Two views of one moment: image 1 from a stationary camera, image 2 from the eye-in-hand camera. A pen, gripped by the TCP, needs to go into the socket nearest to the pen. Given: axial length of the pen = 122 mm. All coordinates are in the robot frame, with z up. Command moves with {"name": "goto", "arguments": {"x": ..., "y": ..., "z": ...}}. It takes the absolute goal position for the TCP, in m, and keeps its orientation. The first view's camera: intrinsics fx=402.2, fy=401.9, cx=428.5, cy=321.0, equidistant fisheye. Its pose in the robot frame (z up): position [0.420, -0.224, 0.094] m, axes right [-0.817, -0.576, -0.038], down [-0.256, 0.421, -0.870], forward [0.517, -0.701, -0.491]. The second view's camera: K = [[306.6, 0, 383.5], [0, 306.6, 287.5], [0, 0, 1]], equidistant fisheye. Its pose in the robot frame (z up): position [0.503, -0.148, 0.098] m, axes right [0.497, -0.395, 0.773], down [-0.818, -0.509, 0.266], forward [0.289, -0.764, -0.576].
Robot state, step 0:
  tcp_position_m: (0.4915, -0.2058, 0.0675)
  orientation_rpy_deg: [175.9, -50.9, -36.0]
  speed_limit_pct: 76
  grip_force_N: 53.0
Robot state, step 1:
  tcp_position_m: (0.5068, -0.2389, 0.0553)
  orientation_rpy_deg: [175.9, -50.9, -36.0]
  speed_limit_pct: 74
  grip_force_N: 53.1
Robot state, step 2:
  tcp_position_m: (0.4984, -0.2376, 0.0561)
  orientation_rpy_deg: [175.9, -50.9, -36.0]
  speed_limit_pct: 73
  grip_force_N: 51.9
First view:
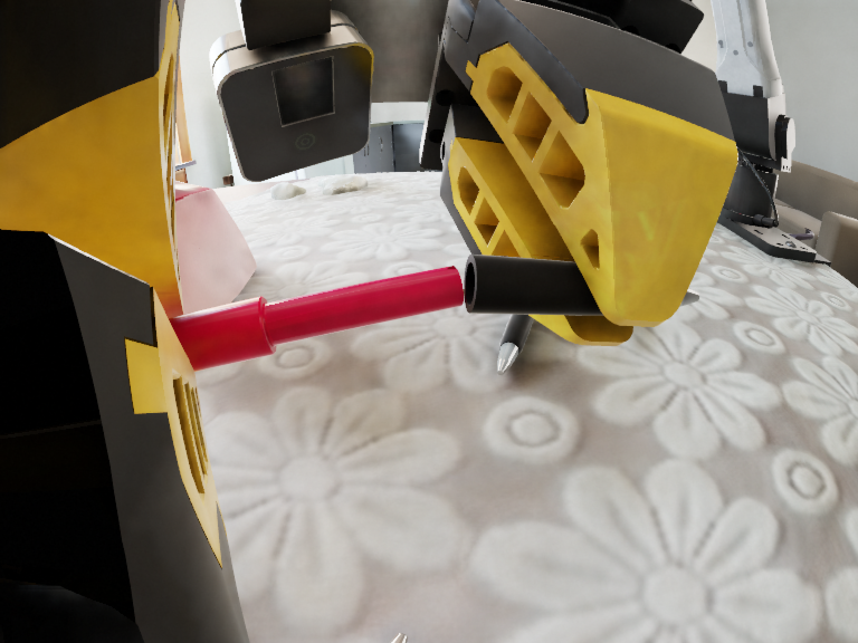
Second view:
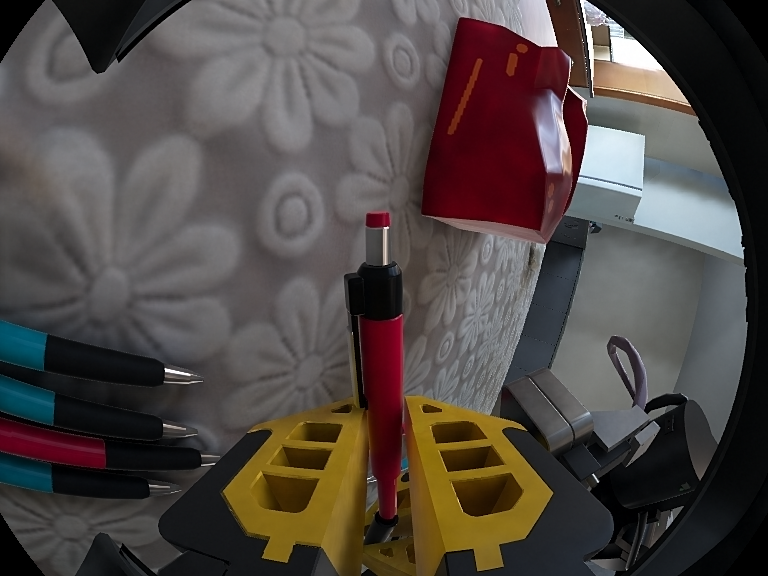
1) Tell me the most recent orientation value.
[175.9, -50.9, -36.0]
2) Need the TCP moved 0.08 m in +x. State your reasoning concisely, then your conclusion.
Now at (0.4984, -0.2376, 0.0561)
Move by (0.0800, 0.0000, 0.0000)
x: 0.4984 + 0.0800 = 0.5784
y: -0.2376 + 0.0000 = -0.2376
z: 0.0561 + 0.0000 = 0.0561
Answer: {"name": "goto", "arguments": {"x": 0.5784, "y": -0.2376, "z": 0.0561}}
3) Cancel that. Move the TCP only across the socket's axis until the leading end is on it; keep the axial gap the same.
{"name": "goto", "arguments": {"x": 0.4972, "y": -0.2364, "z": 0.0574}}
